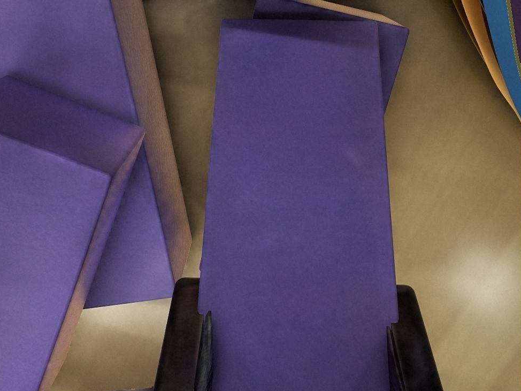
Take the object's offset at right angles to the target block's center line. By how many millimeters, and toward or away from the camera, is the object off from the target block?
2.2 mm away from the camera.
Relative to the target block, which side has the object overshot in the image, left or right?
Left
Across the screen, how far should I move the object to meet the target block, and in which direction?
1.6 mm to the right
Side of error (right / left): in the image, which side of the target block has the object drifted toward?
Left
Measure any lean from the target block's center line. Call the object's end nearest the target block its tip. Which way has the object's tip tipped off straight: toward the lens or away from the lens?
Away from the lens, by 5°.
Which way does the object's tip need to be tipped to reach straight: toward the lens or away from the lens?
Toward the lens, by 5°.
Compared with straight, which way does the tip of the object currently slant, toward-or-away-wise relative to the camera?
Away from the camera
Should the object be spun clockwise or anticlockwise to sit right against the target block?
clockwise
